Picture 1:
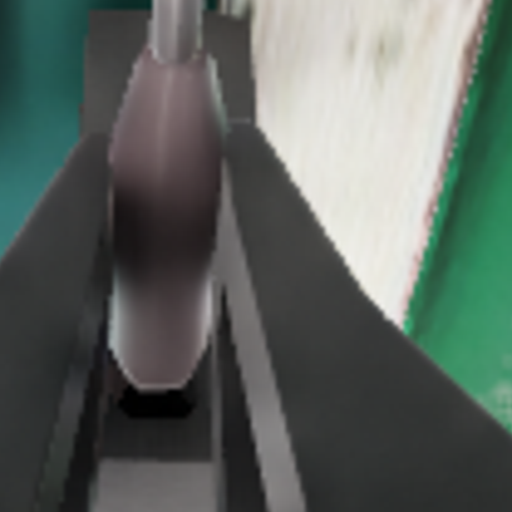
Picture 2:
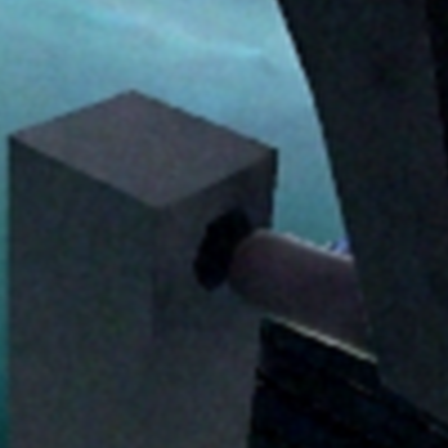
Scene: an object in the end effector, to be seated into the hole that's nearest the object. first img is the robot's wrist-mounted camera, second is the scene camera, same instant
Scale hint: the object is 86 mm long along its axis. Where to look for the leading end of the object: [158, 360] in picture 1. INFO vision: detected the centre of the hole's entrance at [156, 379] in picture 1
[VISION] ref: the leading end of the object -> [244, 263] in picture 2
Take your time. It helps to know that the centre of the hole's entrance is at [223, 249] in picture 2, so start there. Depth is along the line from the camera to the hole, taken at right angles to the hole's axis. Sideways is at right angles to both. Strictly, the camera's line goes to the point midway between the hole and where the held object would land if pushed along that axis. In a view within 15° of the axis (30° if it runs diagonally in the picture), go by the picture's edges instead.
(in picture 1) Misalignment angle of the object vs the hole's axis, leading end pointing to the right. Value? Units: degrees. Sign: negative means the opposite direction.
0
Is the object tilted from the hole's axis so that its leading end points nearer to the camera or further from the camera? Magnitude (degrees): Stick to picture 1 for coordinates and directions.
Further, 6 degrees
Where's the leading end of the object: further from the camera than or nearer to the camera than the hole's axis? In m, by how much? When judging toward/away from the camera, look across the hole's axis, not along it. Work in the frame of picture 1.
0.000 m
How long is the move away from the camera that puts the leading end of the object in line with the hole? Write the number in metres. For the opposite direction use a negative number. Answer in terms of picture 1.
0.000
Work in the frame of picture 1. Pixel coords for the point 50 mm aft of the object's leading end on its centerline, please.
[174, 73]
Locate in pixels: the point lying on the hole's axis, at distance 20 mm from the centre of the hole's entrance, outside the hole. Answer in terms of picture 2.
[357, 316]
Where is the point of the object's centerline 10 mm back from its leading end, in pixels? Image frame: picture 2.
[310, 288]
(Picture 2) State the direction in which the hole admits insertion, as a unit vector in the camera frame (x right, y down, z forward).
[-0.71, -0.31, 0.63]
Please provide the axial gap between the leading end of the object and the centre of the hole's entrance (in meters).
0.003 m
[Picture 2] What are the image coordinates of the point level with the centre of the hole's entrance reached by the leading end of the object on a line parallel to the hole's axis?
[222, 252]
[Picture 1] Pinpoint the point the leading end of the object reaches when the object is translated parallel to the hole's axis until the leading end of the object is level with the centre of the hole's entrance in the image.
[157, 376]
